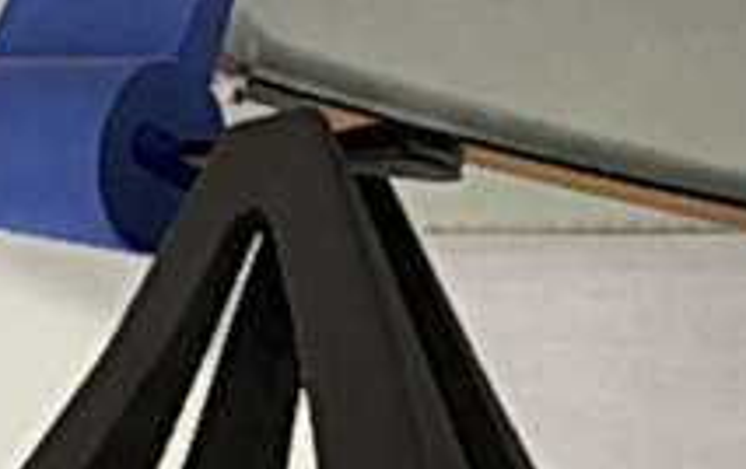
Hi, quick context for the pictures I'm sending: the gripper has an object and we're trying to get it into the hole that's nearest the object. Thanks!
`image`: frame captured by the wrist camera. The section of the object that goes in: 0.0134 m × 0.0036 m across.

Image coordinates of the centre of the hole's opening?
(167, 157)
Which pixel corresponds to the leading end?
(200, 158)
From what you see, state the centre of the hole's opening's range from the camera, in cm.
14.6 cm
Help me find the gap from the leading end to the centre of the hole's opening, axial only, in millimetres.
2.0
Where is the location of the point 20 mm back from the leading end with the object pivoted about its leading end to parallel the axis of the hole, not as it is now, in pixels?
(312, 167)
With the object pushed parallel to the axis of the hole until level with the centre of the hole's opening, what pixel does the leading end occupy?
(189, 157)
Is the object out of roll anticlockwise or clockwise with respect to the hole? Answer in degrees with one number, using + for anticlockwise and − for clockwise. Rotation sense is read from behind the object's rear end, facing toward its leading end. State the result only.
7.2
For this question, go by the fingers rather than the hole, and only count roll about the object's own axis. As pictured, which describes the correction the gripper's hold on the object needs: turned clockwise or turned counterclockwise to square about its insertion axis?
It needs to be turned clockwise.
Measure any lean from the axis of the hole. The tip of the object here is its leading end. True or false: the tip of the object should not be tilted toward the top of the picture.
False
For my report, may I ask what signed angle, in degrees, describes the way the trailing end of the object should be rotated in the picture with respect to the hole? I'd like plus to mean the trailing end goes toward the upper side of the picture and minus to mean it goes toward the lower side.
-4.8°
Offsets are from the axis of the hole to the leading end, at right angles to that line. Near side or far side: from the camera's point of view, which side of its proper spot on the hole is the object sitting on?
Far side
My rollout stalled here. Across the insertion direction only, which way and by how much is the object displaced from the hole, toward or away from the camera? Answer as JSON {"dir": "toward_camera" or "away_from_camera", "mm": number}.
{"dir": "away_from_camera", "mm": 4.9}
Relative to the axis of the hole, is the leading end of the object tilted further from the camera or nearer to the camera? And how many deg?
0.4° nearer
